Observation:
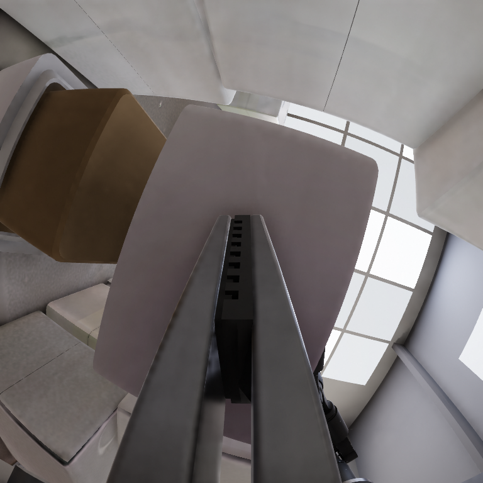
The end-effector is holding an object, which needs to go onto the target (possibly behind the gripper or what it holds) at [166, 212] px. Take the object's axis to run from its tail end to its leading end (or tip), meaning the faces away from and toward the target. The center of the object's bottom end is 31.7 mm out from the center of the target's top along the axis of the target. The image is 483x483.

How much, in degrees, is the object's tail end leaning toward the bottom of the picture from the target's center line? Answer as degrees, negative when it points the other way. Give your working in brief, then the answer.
Leading end at [203, 254]
50 mm back along its center line: [263, 277]
If it were straight, that would be at [264, 275]
The difference has a component of 1.7 px toward the bottom of the picture
At about 1.32 px/mm, that's 1.7 / 1.32 = 1.3 mm
Its tail end leans asin(1.3 / 50) = 1° that way, so its leading end points toward the top of the picture
Final answer: +1
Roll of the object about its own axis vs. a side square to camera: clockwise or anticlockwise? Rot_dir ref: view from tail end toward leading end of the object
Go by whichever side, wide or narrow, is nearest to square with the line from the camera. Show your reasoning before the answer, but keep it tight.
Across its leading end, its midline runs from [178, 323] to [229, 184]
Square to the camera, that would run from [177, 324] to [230, 186]
So it's rolled about 3° anticlockwise
Final answer: Anticlockwise
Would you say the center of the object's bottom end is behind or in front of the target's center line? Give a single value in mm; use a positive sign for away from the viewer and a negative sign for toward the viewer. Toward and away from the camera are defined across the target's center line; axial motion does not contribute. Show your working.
Leading end at [203, 254], target at [166, 212]
Gap along the axis ≈ 31.7 mm
Pushed straight on, it lands at [167, 242]
Its miss has a component of 10.7 px away from the viewer
Scale that way ≈ 0.52 px/mm
Offset = 10.7 / 0.52 = 20.6 mm
Final answer: +20.6
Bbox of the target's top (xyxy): [53, 84, 211, 265]
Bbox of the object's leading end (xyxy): [90, 95, 242, 377]
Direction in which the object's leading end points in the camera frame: [-0.93, -0.34, 0.12]
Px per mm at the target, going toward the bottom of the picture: 1.4
